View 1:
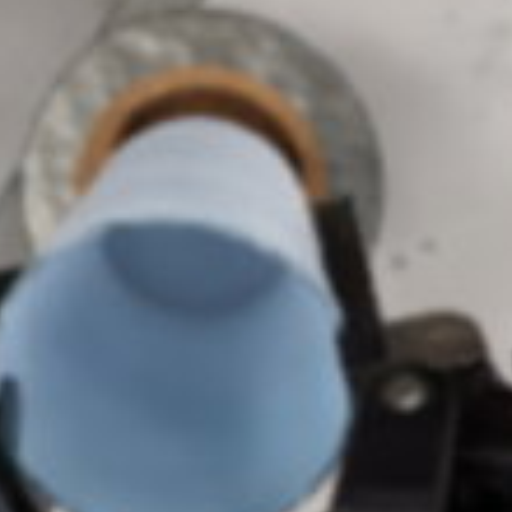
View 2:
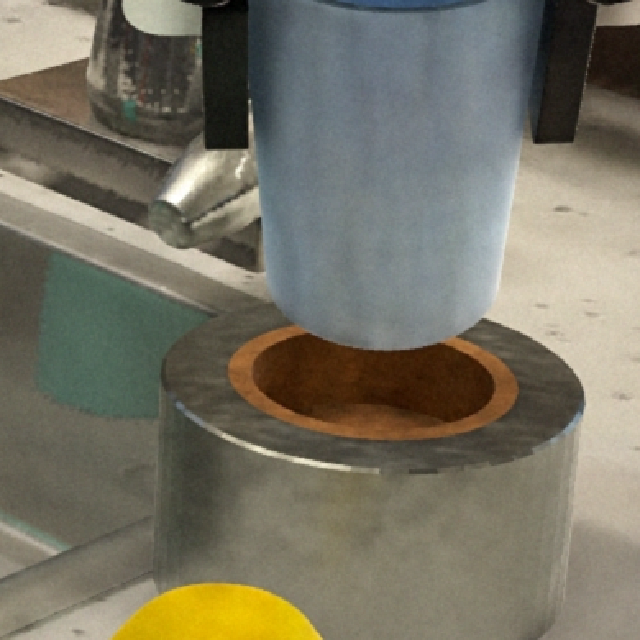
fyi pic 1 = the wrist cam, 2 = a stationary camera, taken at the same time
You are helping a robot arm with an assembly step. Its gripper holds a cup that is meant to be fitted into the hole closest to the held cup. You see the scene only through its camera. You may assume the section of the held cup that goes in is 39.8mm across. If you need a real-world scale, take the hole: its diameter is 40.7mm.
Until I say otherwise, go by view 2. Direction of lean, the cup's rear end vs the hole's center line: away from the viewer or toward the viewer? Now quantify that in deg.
Toward, 14°
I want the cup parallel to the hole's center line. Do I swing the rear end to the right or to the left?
Right
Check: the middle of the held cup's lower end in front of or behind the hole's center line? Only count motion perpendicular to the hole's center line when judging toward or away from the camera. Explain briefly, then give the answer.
Leading end at (382, 282), hole at (372, 377)
Gap along the axis ≈ 18.6 mm
Pushed straight in, it lands at (373, 386)
Its miss has a component of 9.0 px toward the viewer
Scale that way ≈ 2.45 px/mm
Offset = 9.0 / 2.45 = 3.7 mm
=> In front
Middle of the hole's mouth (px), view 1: (200, 191)
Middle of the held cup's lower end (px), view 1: (198, 218)
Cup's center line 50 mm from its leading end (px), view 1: (178, 338)
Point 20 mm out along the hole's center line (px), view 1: (193, 199)
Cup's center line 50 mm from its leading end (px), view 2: (391, 20)
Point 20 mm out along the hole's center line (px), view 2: (381, 266)
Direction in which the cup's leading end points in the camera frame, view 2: [0.00, 0.80, 0.61]
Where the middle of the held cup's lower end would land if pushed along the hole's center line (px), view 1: (204, 210)
